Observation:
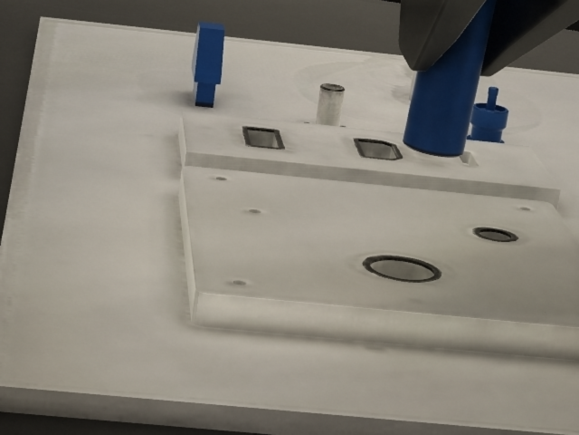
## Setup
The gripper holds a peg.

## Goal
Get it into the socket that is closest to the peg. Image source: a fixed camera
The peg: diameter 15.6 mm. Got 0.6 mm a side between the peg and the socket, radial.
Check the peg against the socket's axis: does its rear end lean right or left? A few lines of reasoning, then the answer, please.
Bottom at (432, 148)
20 mm back along its center line: (448, 71)
If it were straight, that would be at (444, 71)
The difference has a component of 4.3 px right
At about 4.03 px/mm, that's 4.3 / 4.03 = 1.1 mm
Its rear end leans asin(1.1 / 20) = 3° that way, so its bottom points left
=> right

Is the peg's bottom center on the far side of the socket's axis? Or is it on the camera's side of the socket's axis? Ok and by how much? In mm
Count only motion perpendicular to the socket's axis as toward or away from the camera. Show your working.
Bottom at (432, 148), socket at (402, 268)
Gap along the axis ≈ 34.2 mm
Pushed straight in, it lands at (413, 276)
Its miss has a component of 6.3 px towards the camera
Scale that way ≈ 1.2 px/mm
Offset = 6.3 / 1.2 = 5.2 mm
=> camera's side, 5.2 mm
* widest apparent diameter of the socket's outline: 65 px
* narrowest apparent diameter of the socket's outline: 20 px
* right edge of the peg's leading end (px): (463, 154)
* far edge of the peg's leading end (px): (433, 141)
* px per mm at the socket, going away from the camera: 1.2
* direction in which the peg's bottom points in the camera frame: [-0.18, 0.95, 0.27]
